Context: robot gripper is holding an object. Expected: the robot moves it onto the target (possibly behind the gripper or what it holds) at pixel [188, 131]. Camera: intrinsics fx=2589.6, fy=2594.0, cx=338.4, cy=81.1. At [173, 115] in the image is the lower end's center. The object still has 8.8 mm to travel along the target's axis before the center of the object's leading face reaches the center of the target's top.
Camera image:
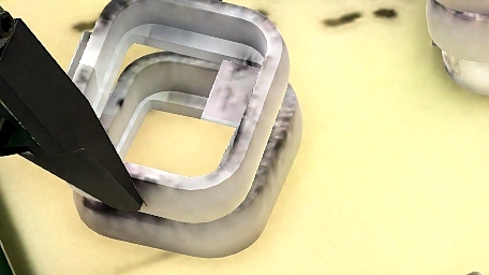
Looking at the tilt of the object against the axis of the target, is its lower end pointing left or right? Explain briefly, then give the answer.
Lower end at [173, 115]
10 mm back along its center line: [170, 89]
If it were straight, that would be at [171, 81]
The difference has a component of 1.4 px left
At about 4.78 px/mm, that's 1.4 / 4.78 = 0.3 mm
Its top leans asin(0.3 / 10) = 2° that way, so its lower end points right
Final answer: Right
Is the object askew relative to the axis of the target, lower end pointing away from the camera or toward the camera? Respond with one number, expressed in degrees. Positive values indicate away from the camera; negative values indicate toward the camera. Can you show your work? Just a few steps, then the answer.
If it were straight, the object would be seen about 46° from end-on
It's seen about 33° from end-on
Its top leans 46 - 33 = 13° toward the camera, so its lower end points away from the camera
Final answer: +13
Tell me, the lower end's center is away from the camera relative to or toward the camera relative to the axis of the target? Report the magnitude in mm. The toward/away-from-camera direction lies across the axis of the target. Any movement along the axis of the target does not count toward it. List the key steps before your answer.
Lower end at [173, 115], target at [188, 131]
Gap along the axis ≈ 8.8 mm
Pushed straight on, it lands at [175, 145]
Its miss has a component of 12.9 px toward the camera
Scale that way ≈ 3.25 px/mm
Offset = 12.9 / 3.25 = 4.0 mm
Final answer: Toward, 4.0 mm
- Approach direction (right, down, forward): [0.00, 0.73, 0.69]
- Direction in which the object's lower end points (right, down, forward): [0.01, 0.56, 0.83]
